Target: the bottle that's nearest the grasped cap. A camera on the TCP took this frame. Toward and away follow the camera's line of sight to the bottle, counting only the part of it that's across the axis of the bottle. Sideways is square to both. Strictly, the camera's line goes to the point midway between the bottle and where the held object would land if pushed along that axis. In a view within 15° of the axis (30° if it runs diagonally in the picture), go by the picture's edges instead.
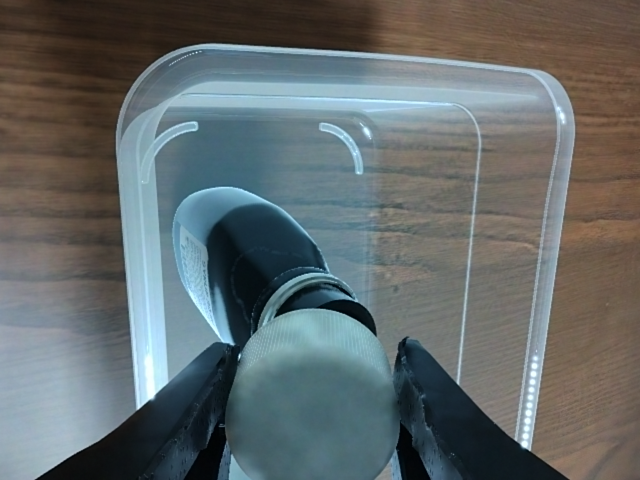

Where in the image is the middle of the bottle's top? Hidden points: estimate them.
(335, 348)
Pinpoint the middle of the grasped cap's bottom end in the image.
(313, 380)
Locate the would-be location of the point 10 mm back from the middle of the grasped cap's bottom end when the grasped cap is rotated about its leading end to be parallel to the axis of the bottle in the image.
(339, 408)
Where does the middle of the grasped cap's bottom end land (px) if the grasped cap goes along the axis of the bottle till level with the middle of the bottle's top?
(277, 342)
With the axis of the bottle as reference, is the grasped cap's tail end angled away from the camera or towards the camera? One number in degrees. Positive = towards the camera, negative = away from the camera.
+20
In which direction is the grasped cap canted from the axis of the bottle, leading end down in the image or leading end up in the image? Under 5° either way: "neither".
Up
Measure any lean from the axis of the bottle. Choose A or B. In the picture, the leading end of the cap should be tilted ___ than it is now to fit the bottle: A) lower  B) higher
A
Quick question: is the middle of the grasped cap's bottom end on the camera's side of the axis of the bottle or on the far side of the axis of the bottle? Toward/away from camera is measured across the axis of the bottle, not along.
Camera's side
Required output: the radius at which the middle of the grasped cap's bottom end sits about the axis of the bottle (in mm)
15.6
